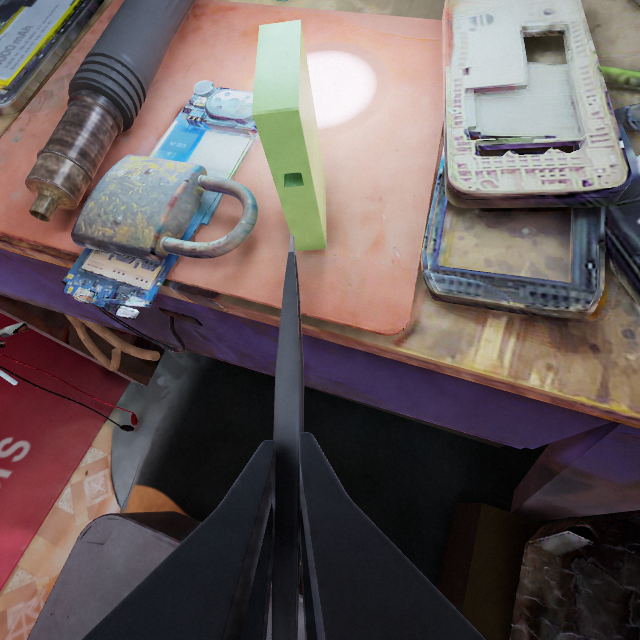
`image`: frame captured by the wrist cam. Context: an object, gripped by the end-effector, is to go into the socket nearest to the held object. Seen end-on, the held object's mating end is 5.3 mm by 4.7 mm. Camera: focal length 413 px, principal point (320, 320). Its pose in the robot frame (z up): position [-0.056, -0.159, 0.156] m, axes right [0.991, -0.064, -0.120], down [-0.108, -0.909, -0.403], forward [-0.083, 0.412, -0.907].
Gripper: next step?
Swing the object's rear end 5° closer to the camera, pivoting on its leading end. Roll it 6° clockwise, as seen from its rear end. Move the object 2.2 mm farther from the camera. Then slide it straight in.
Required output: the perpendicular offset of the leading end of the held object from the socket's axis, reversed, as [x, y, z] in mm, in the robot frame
[-1.0, 0.1, -2.1]
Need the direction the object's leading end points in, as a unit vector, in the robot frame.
[0.07, 0.99, 0.09]
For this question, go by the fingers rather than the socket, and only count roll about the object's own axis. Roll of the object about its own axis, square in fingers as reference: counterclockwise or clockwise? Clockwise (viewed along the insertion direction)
Counterclockwise
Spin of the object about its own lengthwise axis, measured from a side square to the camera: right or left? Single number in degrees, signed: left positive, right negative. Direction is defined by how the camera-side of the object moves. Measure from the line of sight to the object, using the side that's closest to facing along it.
18
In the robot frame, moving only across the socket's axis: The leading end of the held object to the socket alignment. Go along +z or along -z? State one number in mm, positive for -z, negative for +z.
2.1
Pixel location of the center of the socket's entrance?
(292, 180)
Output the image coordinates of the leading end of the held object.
(292, 234)
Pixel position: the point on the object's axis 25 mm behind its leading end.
(291, 308)
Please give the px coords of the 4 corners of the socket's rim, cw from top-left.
(280, 174), (301, 172), (304, 185), (284, 187)
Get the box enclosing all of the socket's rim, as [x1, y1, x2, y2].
[280, 172, 304, 187]
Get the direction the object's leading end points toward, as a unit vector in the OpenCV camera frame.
[0.00, -0.95, 0.33]
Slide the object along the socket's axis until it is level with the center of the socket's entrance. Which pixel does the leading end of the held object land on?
(294, 175)
